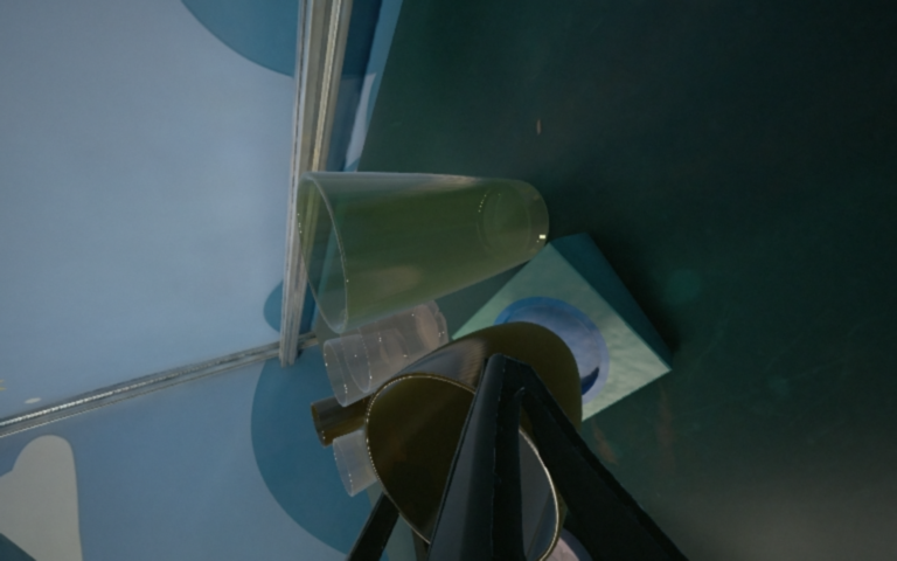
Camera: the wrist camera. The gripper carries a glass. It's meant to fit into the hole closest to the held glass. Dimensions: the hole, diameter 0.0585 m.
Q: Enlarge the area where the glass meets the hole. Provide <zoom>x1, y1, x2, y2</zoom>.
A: <zoom>330, 180, 690, 540</zoom>
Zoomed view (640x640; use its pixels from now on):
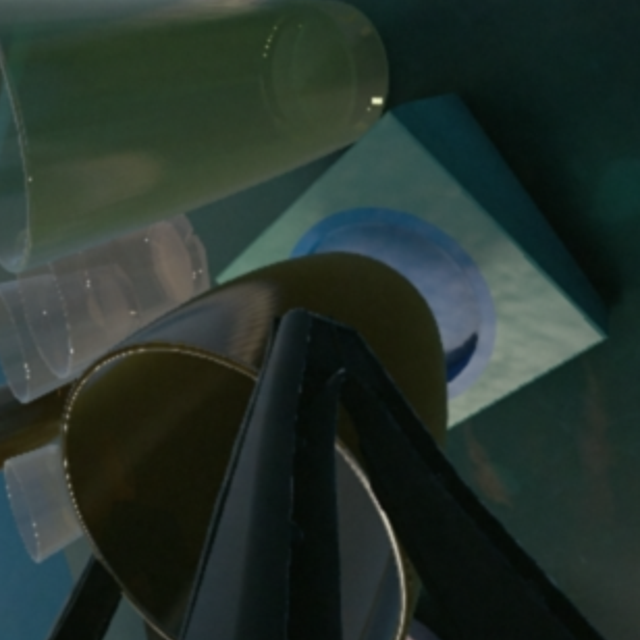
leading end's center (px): (353, 330)
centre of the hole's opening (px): (380, 310)
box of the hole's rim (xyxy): [295, 221, 479, 396]
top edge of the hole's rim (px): (387, 222)
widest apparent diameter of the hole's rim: 195 px
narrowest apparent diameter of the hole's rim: 161 px
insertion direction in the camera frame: [0.51, -0.23, 0.83]
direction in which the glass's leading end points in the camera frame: [0.51, -0.26, 0.82]
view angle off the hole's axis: 29.6 degrees
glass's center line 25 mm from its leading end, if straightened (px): (320, 372)
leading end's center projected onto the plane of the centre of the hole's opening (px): (382, 294)
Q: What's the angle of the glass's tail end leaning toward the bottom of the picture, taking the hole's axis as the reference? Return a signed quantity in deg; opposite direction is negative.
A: +1.4
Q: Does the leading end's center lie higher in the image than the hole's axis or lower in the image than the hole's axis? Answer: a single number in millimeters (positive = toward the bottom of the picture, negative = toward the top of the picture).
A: -5.5
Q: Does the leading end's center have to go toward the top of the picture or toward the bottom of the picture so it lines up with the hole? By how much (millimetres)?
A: down, 5.5 mm
